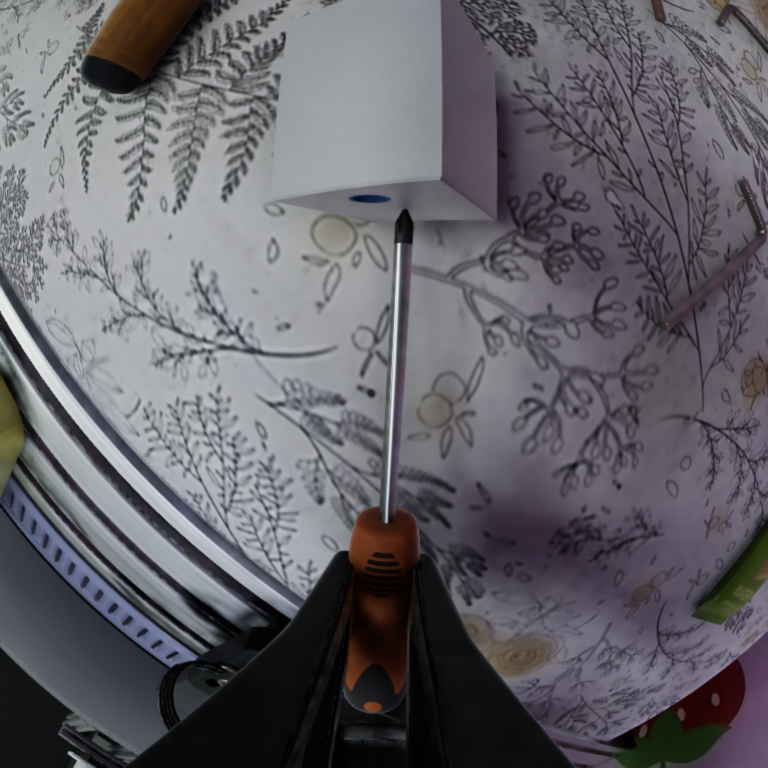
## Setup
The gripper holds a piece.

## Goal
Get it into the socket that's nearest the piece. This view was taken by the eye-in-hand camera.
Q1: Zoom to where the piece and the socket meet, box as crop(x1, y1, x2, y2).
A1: crop(310, 170, 490, 350)
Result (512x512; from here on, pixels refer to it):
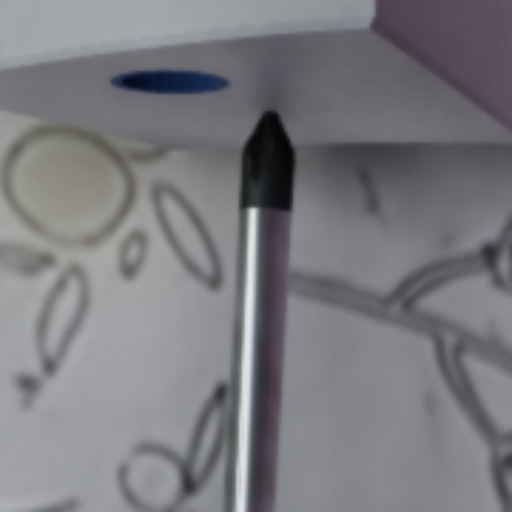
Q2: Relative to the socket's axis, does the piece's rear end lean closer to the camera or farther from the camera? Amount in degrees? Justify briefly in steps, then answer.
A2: If it were straight, the piece would be seen about 79° from end-on
It's seen about 76° from end-on
Its rear end leans 79 - 76 = 3° closer to the camera, so its leading end points farther from the camera
=> Closer, 3°
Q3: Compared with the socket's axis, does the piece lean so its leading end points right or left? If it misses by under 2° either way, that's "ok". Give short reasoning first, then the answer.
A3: Leading end at (270, 112)
20 mm back along its center line: (256, 374)
If it were straight, that would be at (262, 374)
The difference has a component of 6.9 px left
At about 13.38 px/mm, that's 6.9 / 13.38 = 0.5 mm
Its rear end leans asin(0.5 / 20) = 1° that way, so its leading end points right
=> ok
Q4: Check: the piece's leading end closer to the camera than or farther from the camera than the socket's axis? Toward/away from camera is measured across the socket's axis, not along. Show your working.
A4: Leading end at (270, 112), socket at (169, 82)
Gap along the axis ≈ 0.3 mm
Pushed straight in, it lands at (270, 109)
Its miss has a component of 23.8 px farther from the camera
Scale that way ≈ 2.68 px/mm
Offset = 23.8 / 2.68 = 8.9 mm
=> Farther
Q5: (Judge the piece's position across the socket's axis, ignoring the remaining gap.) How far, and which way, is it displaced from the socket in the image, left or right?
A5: 7.1 mm right
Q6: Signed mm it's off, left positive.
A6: -7.1 mm
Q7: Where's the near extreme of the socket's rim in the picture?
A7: (167, 72)
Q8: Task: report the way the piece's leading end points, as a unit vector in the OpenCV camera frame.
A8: [0.05, -0.98, -0.21]
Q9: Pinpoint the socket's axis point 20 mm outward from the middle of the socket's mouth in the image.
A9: (161, 375)
